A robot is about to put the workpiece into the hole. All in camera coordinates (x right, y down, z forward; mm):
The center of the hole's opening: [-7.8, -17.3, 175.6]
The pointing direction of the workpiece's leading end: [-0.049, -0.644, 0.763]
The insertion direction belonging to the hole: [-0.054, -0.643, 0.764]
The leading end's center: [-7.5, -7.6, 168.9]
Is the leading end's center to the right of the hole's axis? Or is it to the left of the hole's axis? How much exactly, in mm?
0 mm
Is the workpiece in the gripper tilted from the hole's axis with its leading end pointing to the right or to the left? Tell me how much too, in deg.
0°
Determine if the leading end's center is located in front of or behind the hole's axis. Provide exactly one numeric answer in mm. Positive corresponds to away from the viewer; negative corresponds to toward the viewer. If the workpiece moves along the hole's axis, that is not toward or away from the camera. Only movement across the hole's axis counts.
3
